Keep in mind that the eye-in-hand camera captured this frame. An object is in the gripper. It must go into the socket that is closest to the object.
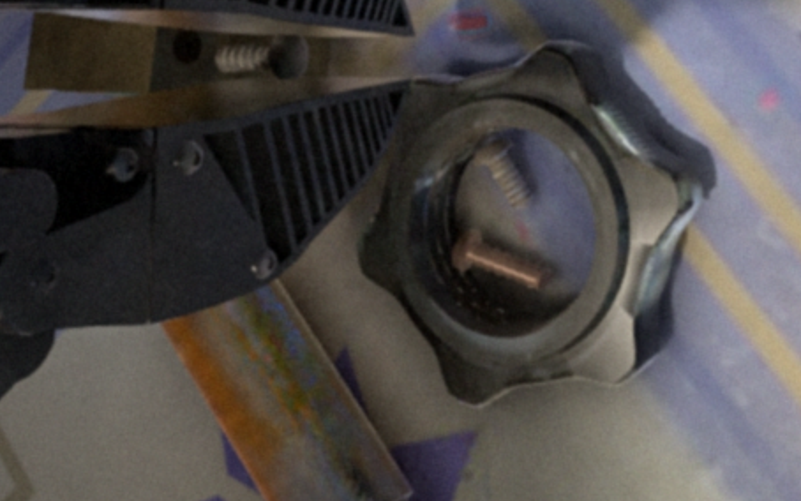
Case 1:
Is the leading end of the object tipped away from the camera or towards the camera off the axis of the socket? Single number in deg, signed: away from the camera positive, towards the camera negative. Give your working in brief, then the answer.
Leading end at [215, 59]
10 mm back along its center line: [267, 56]
If it were straight, that would be at [263, 60]
The difference has a component of 4.3 px away from the camera
At about 4.59 px/mm, that's 4.3 / 4.59 = 0.9 mm
Its tail end leans asin(0.9 / 10) = 5° that way, so its leading end points towards the camera
Answer: -5

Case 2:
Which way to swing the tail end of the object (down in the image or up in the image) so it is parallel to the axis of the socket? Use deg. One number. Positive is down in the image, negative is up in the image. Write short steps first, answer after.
Leading end at [215, 59]
10 mm back along its center line: [267, 56]
If it were straight, that would be at [263, 60]
The difference has a component of 3.5 px up in the image
At about 5.95 px/mm, that's 3.5 / 5.95 = 0.6 mm
Its tail end leans asin(0.6 / 10) = 3° that way, so its leading end points down in the image
Answer: 3

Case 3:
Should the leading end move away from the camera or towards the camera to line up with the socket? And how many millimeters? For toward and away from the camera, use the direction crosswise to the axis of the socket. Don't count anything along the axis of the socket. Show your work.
Leading end at [215, 59], socket at [187, 46]
Gap along the axis ≈ 11.3 mm
Pushed straight in, it lands at [163, 58]
Its miss has a component of 22.9 px towards the camera
Scale that way ≈ 4.86 px/mm
Offset = 22.9 / 4.86 = 4.7 mm
Answer: Away, 4.7 mm

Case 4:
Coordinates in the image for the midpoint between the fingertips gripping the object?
[334, 56]

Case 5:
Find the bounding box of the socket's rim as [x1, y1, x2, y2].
[172, 29, 202, 64]

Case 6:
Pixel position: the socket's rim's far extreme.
[202, 47]

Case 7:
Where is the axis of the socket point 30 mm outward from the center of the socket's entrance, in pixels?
[326, 49]

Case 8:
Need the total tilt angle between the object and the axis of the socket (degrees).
6°
